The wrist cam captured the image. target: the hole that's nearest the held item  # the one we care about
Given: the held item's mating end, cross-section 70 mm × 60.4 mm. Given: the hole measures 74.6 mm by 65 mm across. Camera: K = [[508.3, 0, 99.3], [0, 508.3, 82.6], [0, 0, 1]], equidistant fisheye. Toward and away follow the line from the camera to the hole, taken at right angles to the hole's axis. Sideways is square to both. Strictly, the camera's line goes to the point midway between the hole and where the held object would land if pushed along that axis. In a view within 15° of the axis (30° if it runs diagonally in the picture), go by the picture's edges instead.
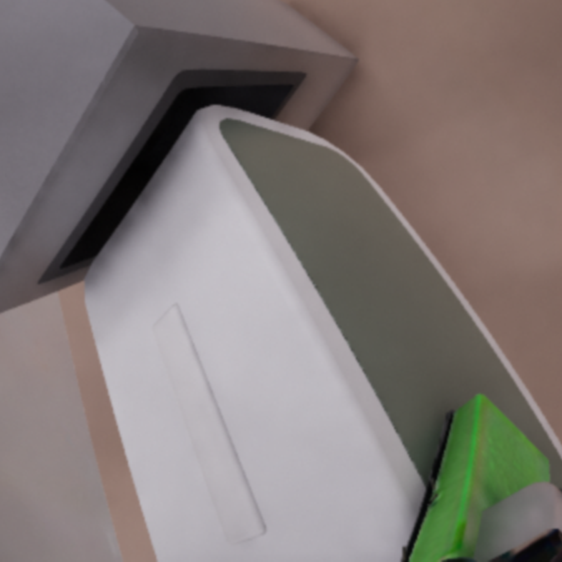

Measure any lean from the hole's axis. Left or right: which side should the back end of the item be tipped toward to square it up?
Right
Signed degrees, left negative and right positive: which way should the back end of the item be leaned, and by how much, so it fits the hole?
+13°
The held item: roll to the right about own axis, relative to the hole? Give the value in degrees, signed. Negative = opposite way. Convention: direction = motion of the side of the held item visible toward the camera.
-1
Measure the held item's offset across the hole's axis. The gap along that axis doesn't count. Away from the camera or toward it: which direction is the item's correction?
Toward the camera.
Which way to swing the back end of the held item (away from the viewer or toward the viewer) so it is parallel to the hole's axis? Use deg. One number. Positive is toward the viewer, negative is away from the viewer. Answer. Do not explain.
-25
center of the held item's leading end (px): (214, 194)
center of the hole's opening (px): (190, 170)
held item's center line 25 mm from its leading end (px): (248, 258)
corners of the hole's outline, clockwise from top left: (182, 87), (295, 83), (194, 215), (56, 270)
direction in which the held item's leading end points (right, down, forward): [-0.22, -0.55, 0.81]
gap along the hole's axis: 0.98 cm
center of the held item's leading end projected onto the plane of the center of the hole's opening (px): (192, 172)
